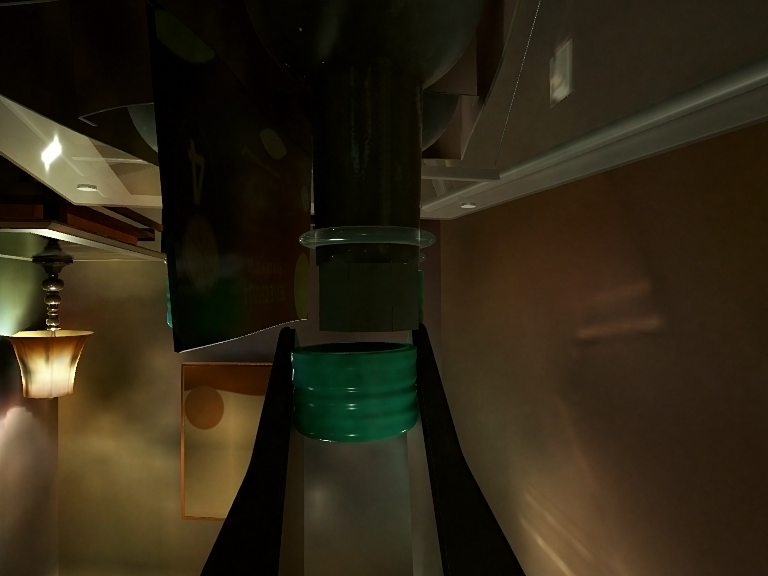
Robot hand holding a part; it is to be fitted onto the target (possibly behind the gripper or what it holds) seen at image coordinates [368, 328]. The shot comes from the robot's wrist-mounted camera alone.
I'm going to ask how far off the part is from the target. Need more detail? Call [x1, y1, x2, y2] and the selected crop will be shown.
[270, 290, 480, 500]
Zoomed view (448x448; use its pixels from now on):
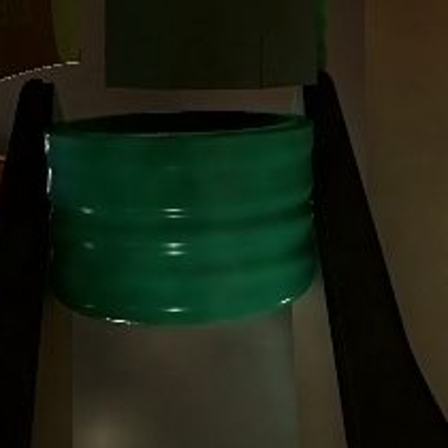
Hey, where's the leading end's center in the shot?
[179, 121]
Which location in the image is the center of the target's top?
[209, 82]
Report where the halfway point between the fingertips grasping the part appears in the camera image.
[187, 95]
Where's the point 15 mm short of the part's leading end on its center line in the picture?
[183, 278]
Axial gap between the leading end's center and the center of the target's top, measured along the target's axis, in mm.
3.9 mm
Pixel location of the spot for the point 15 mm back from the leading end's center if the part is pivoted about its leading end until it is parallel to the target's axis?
[180, 278]
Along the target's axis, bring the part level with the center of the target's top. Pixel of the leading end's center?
[179, 80]
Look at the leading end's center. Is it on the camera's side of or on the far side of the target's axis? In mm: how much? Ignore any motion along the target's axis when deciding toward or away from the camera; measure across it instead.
Unclear from this view: somewhere between 1.0 mm to the camera's side and 12.0 mm to the far side. I'd look again from closer, or from another side.
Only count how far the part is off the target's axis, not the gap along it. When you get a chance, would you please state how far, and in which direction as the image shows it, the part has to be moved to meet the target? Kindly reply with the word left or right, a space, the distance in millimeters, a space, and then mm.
right 2.9 mm
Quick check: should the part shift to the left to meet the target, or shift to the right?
It should shift to the right.
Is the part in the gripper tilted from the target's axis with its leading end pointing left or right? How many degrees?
Left, 1 degree
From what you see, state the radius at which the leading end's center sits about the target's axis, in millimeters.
4.8 mm
